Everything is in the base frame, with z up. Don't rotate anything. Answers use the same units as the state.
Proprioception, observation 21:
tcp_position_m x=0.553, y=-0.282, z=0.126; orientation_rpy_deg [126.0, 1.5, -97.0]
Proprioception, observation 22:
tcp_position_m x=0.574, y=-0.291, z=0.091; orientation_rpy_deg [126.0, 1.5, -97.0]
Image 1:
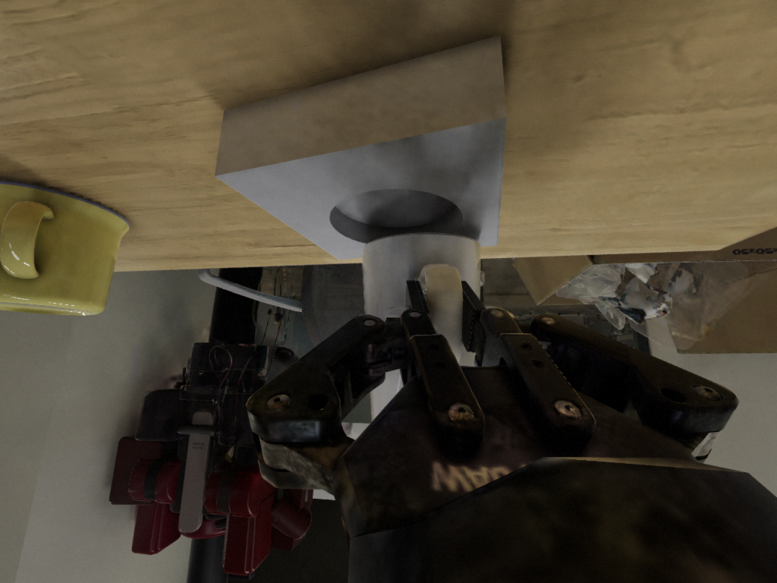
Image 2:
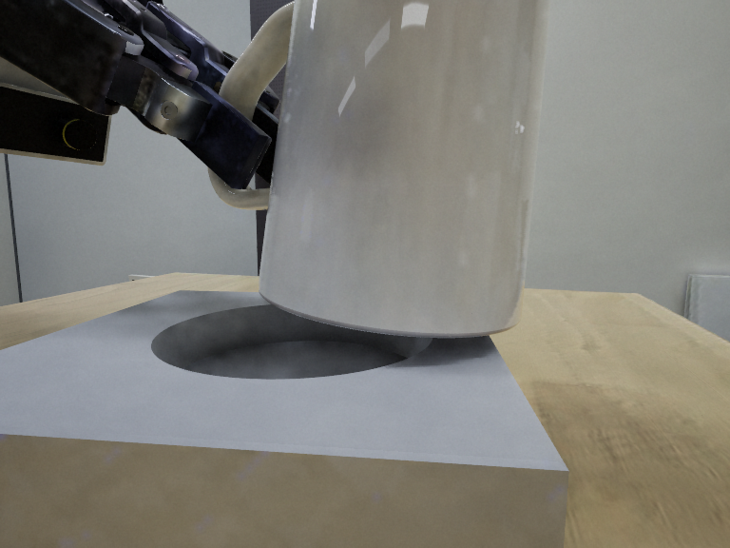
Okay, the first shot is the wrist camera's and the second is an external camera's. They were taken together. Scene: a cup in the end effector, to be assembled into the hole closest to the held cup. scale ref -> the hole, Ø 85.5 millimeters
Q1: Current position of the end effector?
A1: x=0.574, y=-0.291, z=0.091

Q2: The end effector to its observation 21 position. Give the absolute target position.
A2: x=0.553, y=-0.282, z=0.126
